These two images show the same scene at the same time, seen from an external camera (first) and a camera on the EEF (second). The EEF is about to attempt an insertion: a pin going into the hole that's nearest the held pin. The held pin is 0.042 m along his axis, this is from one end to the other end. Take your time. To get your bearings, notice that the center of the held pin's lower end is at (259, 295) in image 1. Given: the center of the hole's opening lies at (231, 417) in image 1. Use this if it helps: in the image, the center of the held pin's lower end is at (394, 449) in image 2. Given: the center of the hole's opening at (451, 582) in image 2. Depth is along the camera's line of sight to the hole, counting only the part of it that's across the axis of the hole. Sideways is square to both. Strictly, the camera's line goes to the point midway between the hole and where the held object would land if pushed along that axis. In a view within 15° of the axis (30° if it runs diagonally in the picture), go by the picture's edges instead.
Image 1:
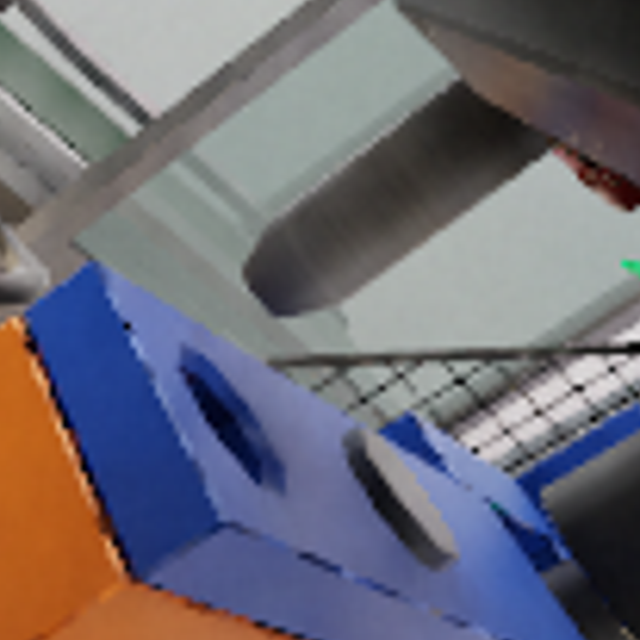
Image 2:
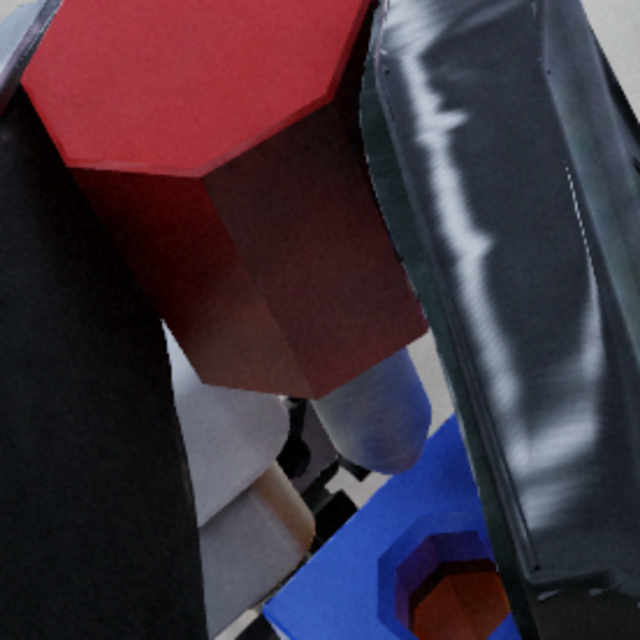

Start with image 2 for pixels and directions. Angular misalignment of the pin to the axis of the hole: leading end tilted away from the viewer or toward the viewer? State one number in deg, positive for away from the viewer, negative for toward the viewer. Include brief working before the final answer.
If it were straight, the pin would be seen about 31° from end-on
It's seen about 32° from end-on
Its rear end leans 32 - 31 = 1° away from the viewer, so its leading end points toward the viewer
=> -1
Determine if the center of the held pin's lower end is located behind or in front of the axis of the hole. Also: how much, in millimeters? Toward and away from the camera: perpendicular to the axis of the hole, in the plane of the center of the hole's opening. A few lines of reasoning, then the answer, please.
Image 2: leading end at (394, 449), hole at (451, 582)
Image 1: leading end at (259, 295), hole at (231, 417)
Let g be the gap along the axis, d the offset away from image 2's camera, and s the offset to the right in image 2
s ≈ 0.3 mm
In image 2 it looks 9.5 mm out along the axis: 0.44 g + 0.9 d = 9.5
In image 1 it looks 6.6 mm out along the axis: 0.96 g + 0.2 d + 0.18 s = 6.6
Solving: g = 5.1 mm, d = 8.0 mm
=> behind, 8.0 mm
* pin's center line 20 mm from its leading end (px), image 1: (493, 120)
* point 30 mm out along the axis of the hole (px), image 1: (631, 141)
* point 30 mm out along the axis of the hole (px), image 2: (342, 347)
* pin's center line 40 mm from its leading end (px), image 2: (205, 58)
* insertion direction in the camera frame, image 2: [0.24, 0.62, 0.75]
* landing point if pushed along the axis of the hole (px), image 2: (410, 484)
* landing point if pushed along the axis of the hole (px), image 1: (202, 337)
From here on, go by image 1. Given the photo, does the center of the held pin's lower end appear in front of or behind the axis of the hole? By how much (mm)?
behind, 6.3 mm
